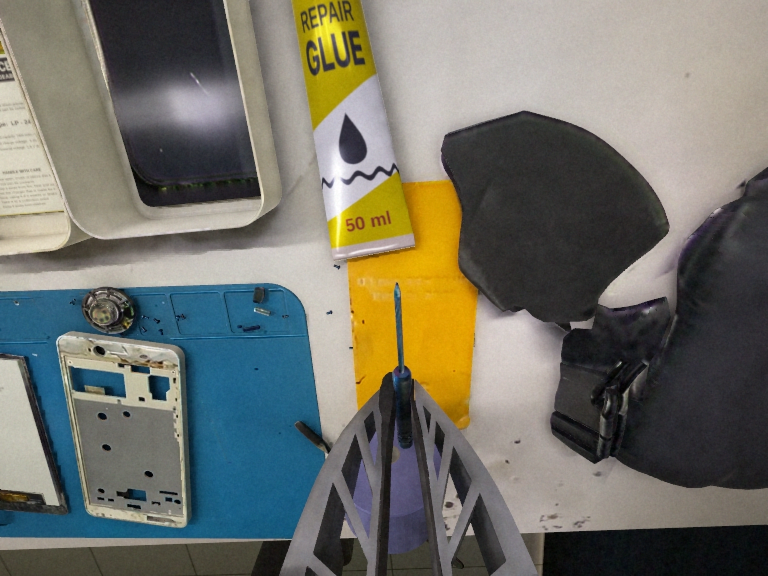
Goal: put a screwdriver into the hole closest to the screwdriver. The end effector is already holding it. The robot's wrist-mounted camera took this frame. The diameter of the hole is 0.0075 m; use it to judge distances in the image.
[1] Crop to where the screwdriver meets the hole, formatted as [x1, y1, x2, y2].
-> [330, 360, 450, 480]
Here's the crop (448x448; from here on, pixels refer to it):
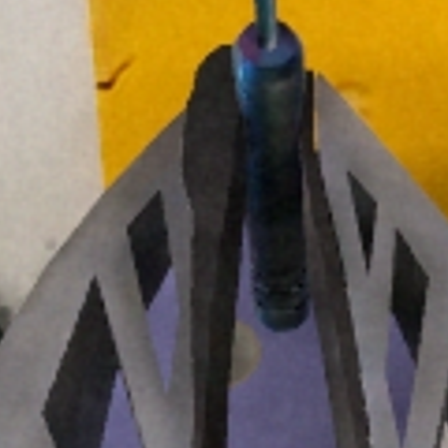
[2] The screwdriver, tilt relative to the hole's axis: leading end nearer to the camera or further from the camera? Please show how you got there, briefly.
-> Leading end at [282, 306]
30 mm back along its center line: [273, 143]
If it were straight, that would be at [277, 123]
The difference has a component of 19.4 px nearer to the camera
At about 8.83 px/mm, that's 19.4 / 8.83 = 2.2 mm
Its back end leans asin(2.2 / 30) = 4° that way, so its leading end points further from the camera
So: further
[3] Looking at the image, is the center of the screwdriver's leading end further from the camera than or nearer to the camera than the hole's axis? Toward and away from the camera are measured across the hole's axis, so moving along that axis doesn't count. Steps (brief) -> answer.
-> Leading end at [282, 306], hole at [223, 351]
Gap along the axis ≈ 15.4 mm
Pushed straight in, it lands at [284, 383]
Its miss has a component of 34.0 px nearer to the camera
Scale that way ≈ 8.43 px/mm
Offset = 34.0 / 8.43 = 4.0 mm
So: nearer
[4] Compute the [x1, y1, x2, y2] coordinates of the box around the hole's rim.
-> [191, 321, 255, 383]
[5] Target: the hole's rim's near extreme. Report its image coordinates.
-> [224, 383]
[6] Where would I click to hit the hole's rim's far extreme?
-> [222, 321]
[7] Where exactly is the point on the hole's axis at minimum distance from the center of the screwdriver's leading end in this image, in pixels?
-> [217, 274]
